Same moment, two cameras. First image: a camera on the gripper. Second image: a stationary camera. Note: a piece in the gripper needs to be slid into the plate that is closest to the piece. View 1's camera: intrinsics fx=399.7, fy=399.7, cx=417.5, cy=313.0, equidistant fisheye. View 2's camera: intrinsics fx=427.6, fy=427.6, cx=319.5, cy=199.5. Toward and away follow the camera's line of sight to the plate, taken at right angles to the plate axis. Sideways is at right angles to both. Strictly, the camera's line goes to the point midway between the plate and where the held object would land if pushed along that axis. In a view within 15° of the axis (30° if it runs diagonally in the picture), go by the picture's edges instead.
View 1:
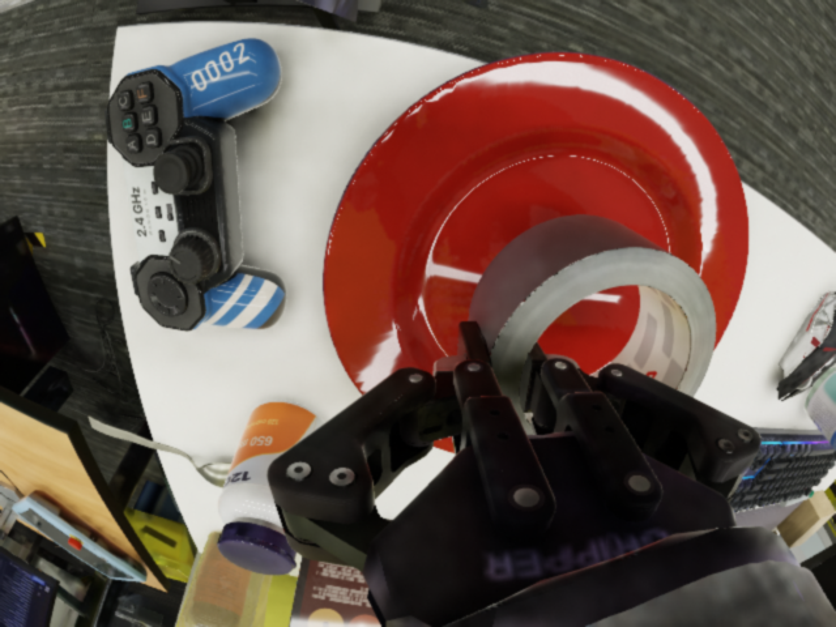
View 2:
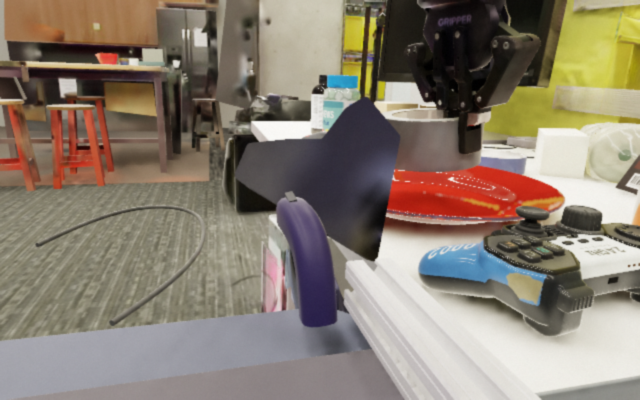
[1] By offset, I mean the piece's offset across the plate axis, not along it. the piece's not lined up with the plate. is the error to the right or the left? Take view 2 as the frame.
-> to the left
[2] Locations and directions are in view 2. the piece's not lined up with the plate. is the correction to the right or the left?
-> to the right
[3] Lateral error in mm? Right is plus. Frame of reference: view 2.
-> -3 mm
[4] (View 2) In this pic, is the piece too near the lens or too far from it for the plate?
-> Too near
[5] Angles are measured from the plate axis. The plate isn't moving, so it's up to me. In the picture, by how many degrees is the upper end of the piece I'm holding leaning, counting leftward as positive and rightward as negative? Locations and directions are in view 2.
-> 4°
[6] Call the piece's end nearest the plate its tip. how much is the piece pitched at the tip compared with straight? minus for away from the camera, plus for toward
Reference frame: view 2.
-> -4°
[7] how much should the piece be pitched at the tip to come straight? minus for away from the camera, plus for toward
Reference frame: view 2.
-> +4°
